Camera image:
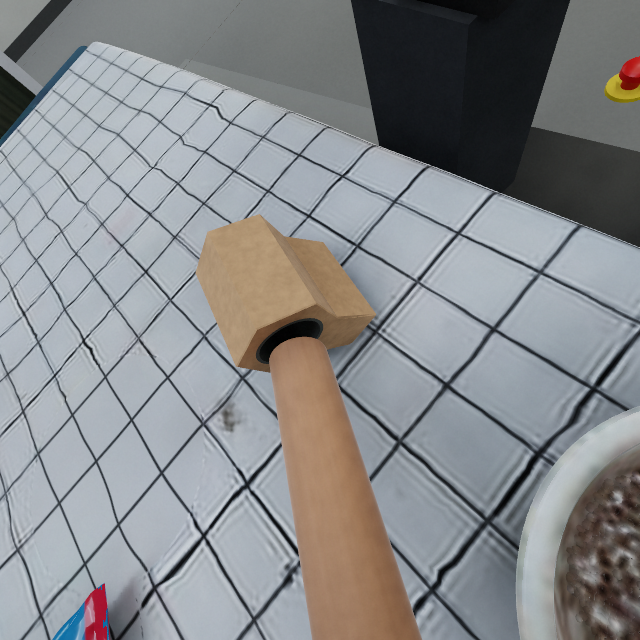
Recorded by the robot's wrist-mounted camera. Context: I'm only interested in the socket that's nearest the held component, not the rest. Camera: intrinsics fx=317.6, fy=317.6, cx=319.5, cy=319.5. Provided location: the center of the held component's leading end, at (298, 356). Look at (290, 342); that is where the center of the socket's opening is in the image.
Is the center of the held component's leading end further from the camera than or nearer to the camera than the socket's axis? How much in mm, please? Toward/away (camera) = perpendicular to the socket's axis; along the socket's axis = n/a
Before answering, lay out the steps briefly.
Leading end at (298, 356), socket at (290, 342)
Gap along the axis ≈ 8.9 mm
Pushed straight in, it lands at (289, 340)
Its miss has a component of 2.0 px nearer to the camera
Scale that way ≈ 0.94 px/mm
Offset = 2.0 / 0.94 = 2.1 mm
=> nearer, 2.1 mm
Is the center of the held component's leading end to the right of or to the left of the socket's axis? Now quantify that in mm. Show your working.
Leading end at (298, 356), socket at (290, 342)
Gap along the axis ≈ 8.9 mm
Pushed straight in, it lands at (289, 340)
Its miss has a component of 0.2 px to the left
Scale that way ≈ 2.16 px/mm
Offset = 0.2 / 2.16 = 0.1 mm
=> left, 0.1 mm
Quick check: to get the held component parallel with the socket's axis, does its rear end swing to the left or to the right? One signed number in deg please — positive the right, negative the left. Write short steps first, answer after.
Leading end at (298, 356)
50 mm back along its center line: (325, 467)
If it were straight, that would be at (356, 462)
The difference has a component of 28.5 px to the left
At about 2.81 px/mm, that's 28.5 / 2.81 = 10.1 mm
Its rear end leans asin(10.1 / 50) = 12° that way, so its leading end points to the right
=> +12
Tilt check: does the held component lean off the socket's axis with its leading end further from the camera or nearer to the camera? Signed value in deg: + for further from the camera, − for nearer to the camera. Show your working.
If it were straight, the held component would be seen about 67° from end-on
It's seen about 51° from end-on
Its rear end leans 67 - 51 = 16° nearer to the camera, so its leading end points further from the camera
=> +16
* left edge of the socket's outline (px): (260, 358)
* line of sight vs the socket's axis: 64°
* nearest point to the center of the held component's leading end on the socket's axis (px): (299, 357)
